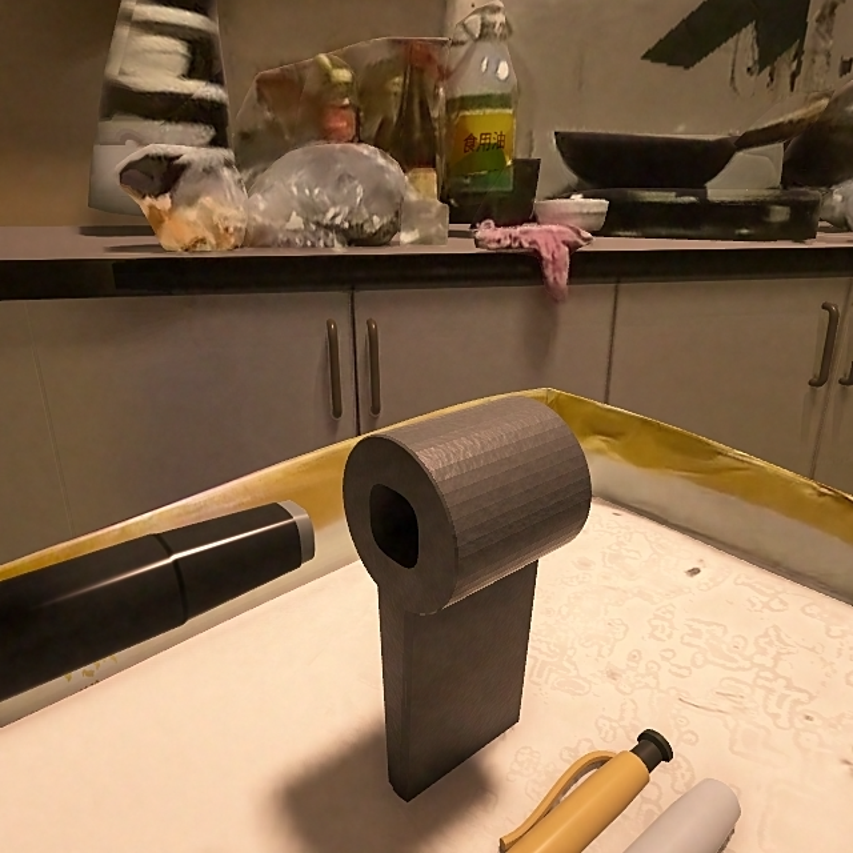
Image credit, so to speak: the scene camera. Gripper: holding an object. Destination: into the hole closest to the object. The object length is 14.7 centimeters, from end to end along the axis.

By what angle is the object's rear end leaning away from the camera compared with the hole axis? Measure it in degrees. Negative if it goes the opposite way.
1
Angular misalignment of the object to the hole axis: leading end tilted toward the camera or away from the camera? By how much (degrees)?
Toward, 1°
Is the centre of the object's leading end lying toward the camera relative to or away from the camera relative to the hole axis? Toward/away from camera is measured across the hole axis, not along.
Away
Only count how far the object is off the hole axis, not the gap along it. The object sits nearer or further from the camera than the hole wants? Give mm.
Further, 1.8 mm.
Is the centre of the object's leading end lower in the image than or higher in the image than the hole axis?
Higher
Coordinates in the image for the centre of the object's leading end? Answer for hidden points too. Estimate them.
(302, 528)
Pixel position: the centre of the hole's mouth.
(393, 525)
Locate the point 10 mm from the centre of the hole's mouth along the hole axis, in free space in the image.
(352, 541)
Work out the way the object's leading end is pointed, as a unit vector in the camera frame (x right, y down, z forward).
[0.77, -0.24, 0.59]
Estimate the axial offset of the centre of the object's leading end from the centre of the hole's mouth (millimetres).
18.2 mm
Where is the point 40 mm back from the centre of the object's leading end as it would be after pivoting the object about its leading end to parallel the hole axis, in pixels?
(74, 611)
